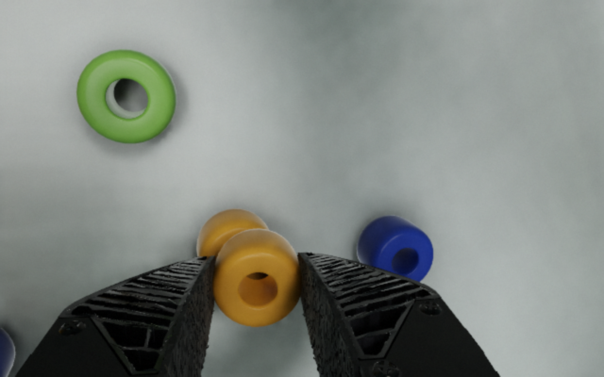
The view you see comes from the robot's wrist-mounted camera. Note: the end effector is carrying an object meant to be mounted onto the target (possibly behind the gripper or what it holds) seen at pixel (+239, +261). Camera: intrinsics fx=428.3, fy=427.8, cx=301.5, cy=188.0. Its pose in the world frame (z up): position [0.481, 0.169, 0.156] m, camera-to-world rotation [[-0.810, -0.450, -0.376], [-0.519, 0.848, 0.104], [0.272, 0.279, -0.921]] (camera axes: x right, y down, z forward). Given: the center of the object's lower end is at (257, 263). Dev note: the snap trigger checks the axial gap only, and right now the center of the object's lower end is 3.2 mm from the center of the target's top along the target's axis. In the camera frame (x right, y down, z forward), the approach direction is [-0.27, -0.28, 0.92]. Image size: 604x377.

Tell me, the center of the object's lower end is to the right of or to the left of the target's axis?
Right
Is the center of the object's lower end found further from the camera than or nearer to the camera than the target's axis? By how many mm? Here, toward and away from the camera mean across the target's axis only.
1.7 mm further
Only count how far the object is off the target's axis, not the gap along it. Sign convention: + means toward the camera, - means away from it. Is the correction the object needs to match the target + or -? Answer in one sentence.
The correction is +.
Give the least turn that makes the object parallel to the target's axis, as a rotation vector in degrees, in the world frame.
[3, -9, 0]
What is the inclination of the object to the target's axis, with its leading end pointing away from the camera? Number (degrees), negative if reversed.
+4
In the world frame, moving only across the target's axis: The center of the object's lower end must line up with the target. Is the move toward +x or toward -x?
+x
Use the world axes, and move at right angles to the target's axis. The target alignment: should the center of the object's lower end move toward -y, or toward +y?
+y
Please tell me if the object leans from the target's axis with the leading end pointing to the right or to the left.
Right
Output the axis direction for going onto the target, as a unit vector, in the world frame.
[0.00, 0.00, -1.00]
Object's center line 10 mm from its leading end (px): (257, 276)
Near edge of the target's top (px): (228, 228)
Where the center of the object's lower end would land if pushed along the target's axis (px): (255, 259)
